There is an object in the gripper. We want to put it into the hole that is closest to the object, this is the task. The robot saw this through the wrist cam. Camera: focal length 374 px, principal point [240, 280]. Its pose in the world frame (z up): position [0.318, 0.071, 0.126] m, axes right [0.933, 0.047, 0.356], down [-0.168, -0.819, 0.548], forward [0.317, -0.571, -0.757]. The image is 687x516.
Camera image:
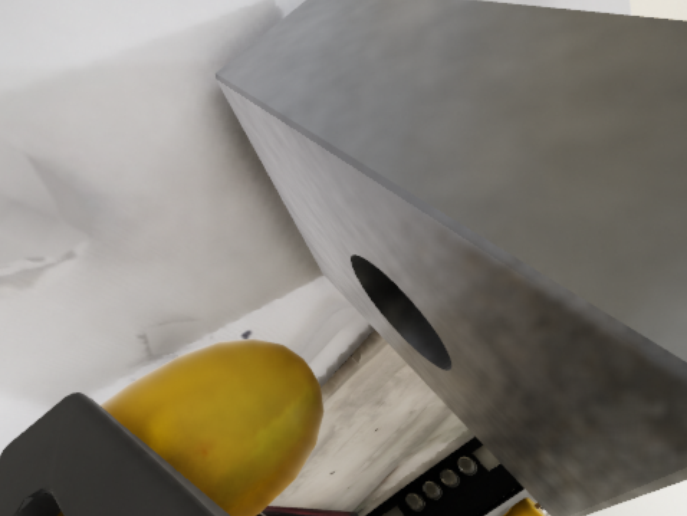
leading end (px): [313, 371]
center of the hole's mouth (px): [395, 311]
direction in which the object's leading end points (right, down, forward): [0.84, -0.53, -0.08]

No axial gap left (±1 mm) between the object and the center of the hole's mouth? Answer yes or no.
no
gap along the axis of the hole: 21 mm
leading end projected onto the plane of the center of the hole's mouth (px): [418, 295]

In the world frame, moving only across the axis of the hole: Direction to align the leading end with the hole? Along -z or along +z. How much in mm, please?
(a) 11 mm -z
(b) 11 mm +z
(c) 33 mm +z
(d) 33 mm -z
a

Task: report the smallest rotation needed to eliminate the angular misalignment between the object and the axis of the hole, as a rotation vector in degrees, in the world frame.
[-2, 3, 3]

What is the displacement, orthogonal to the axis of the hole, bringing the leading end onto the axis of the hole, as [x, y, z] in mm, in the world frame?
[9.9, -14.4, -11.0]

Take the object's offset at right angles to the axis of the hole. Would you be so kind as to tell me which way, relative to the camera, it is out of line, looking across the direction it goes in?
Toward the camera

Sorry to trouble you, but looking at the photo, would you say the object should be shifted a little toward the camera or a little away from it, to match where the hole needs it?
away

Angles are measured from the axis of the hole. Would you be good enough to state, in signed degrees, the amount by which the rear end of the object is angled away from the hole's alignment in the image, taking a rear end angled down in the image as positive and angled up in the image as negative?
-5°

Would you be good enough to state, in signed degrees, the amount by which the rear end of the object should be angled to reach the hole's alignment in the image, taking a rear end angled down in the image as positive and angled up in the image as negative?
+5°
